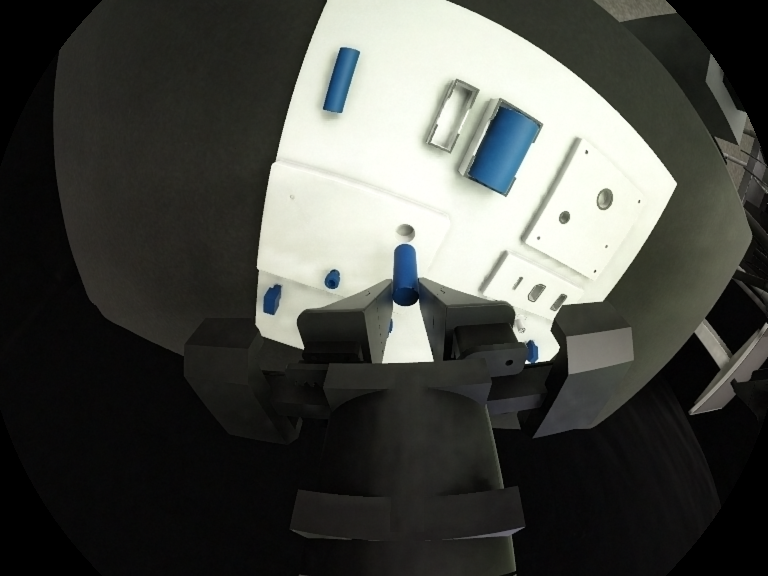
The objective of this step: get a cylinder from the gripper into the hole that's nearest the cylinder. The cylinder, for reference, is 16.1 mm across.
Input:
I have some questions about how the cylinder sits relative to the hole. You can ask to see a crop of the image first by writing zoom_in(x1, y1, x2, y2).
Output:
zoom_in(360, 180, 460, 280)
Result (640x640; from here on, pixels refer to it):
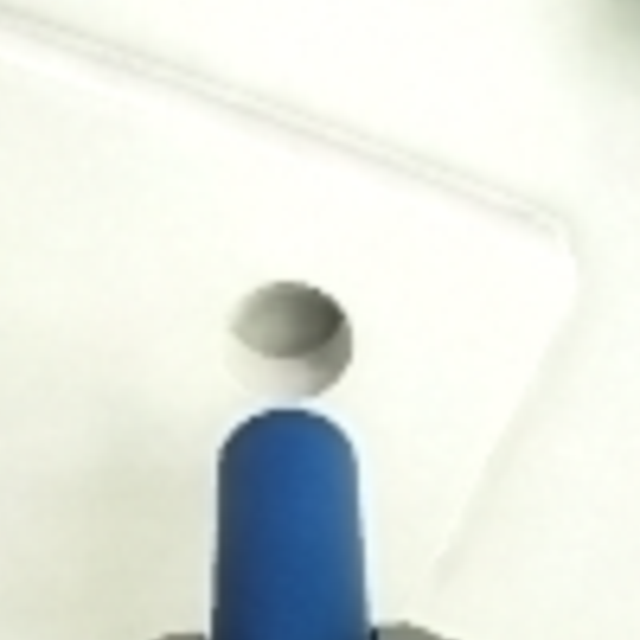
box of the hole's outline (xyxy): [219, 283, 352, 403]
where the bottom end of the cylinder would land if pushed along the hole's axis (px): (283,371)
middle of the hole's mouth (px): (285,343)
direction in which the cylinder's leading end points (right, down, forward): [0.05, -0.64, 0.77]
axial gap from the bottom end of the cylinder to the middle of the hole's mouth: 25.4 mm
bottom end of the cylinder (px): (288,465)
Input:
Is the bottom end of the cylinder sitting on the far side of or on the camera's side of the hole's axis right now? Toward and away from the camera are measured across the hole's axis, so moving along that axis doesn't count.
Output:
far side
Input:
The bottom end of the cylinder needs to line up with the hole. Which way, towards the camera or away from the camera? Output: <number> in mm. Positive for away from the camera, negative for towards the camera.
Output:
-3.8
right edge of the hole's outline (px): (352,341)
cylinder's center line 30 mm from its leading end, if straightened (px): (293,607)
